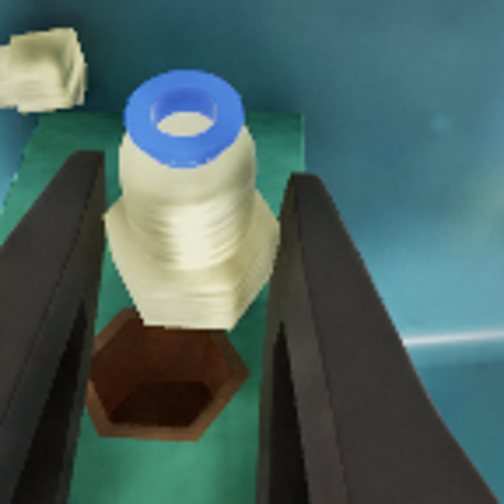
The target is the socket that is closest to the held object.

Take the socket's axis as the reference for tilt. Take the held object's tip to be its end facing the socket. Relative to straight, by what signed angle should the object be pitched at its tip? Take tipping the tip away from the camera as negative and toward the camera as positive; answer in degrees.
+10.9°

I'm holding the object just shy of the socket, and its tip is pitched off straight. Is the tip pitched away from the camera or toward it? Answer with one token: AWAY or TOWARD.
AWAY

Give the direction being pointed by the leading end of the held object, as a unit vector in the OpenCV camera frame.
[0.07, 0.60, 0.80]

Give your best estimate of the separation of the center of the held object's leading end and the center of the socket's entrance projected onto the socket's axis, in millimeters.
20.2 mm

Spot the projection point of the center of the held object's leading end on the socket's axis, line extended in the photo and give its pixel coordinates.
(142, 267)

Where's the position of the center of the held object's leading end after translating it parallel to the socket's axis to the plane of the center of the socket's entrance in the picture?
(202, 369)

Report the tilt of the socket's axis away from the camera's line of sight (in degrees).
36.1 degrees

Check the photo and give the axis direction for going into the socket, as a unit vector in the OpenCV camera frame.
[0.08, 0.74, 0.67]

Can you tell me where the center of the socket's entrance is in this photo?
(157, 370)

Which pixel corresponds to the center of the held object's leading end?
(194, 266)

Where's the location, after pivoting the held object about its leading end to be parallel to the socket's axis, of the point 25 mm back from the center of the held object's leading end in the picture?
(179, 83)
